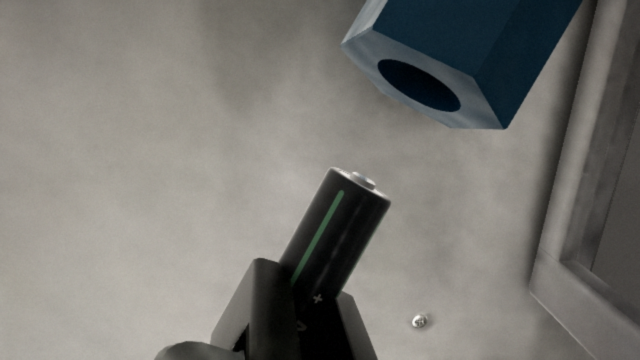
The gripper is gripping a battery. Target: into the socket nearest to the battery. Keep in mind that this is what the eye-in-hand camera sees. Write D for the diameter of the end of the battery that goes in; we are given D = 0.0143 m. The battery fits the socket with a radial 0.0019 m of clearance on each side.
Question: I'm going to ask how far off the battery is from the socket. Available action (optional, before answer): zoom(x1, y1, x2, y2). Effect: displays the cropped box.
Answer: zoom(250, 0, 610, 360)
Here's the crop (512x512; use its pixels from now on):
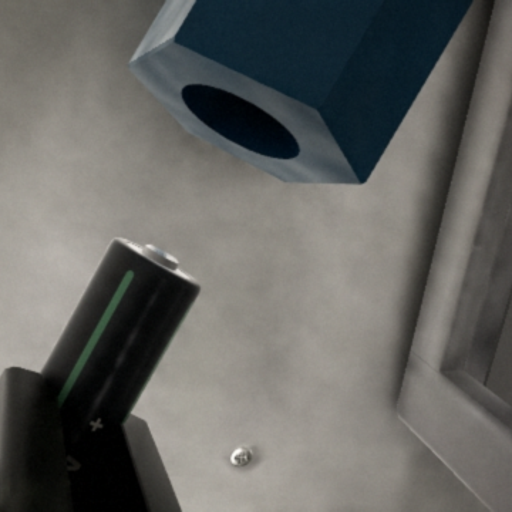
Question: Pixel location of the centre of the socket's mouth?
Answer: (238, 123)
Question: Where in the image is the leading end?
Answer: (163, 252)
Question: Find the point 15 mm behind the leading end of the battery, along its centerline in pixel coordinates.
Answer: (110, 343)
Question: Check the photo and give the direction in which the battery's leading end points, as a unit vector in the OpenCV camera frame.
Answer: [0.48, -0.87, -0.14]
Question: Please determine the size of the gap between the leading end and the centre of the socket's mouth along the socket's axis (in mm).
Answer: 20.3
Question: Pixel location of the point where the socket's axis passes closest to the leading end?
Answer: (162, 251)
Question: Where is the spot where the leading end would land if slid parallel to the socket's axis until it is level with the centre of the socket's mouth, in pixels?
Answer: (237, 127)
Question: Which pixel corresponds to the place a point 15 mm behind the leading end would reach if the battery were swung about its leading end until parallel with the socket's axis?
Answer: (107, 345)
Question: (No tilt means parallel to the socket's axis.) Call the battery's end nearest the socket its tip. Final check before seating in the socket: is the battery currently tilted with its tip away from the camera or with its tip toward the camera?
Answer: It is tilted with its tip 9° toward the camera.
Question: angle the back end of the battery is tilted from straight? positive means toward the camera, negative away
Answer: -9°
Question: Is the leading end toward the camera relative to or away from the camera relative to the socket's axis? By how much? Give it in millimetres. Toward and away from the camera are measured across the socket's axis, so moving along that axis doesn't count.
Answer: 1.6 mm away
